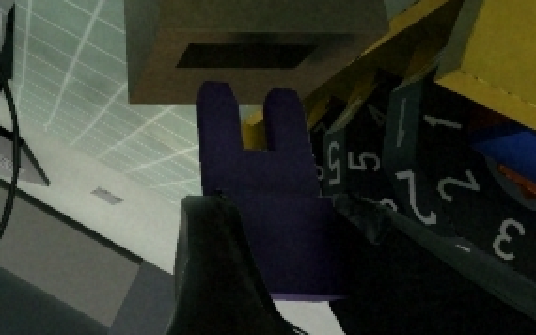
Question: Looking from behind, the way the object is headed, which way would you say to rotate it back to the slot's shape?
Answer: Counterclockwise.
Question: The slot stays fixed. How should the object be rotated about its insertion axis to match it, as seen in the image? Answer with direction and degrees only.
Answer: counterclockwise 8.4 degrees
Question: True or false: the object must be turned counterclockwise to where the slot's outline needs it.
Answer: True
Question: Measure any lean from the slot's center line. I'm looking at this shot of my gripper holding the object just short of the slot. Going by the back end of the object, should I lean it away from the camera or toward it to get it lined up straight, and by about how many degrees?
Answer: Away from the camera, 6.0°
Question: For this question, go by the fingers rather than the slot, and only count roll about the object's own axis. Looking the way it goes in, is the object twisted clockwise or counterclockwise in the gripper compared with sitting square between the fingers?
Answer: It's twisted clockwise in the gripper.
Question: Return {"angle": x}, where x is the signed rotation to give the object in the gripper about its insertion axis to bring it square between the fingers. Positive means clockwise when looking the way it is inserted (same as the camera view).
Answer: {"angle": -8.5}
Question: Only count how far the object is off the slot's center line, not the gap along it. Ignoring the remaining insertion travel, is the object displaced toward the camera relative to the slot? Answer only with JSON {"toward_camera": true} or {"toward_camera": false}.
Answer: {"toward_camera": false}
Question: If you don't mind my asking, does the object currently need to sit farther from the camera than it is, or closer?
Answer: closer
